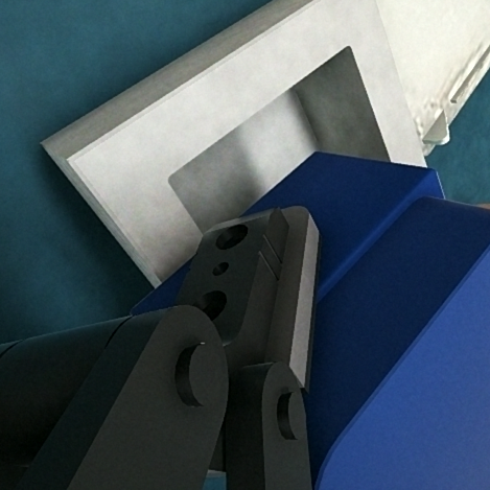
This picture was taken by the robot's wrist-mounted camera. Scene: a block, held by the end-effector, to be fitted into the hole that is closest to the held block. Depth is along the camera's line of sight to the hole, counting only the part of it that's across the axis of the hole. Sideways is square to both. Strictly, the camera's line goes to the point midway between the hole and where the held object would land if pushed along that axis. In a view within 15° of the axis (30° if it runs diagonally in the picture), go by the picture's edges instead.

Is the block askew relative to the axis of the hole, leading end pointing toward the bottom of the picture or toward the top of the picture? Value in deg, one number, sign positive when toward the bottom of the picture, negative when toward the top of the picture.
0.6
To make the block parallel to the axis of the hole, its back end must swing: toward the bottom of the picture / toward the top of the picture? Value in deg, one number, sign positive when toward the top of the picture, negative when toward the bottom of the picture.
-0.6
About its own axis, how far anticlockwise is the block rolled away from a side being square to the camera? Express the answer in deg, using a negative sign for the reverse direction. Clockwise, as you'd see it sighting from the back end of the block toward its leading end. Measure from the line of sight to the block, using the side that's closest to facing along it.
-19.2
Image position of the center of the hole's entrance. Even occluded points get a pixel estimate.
[314, 202]
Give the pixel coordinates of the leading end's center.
[284, 305]
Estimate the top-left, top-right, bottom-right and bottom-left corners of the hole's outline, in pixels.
[165, 178], [349, 43], [410, 217], [280, 353]
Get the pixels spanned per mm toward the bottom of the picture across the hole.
3.4
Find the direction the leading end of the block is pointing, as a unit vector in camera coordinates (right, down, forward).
[-0.57, -0.16, 0.81]
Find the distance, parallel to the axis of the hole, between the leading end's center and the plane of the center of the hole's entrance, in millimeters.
1.6 mm
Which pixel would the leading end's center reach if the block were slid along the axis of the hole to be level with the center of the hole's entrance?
[281, 302]
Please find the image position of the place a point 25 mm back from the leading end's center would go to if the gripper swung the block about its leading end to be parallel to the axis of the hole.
[346, 345]
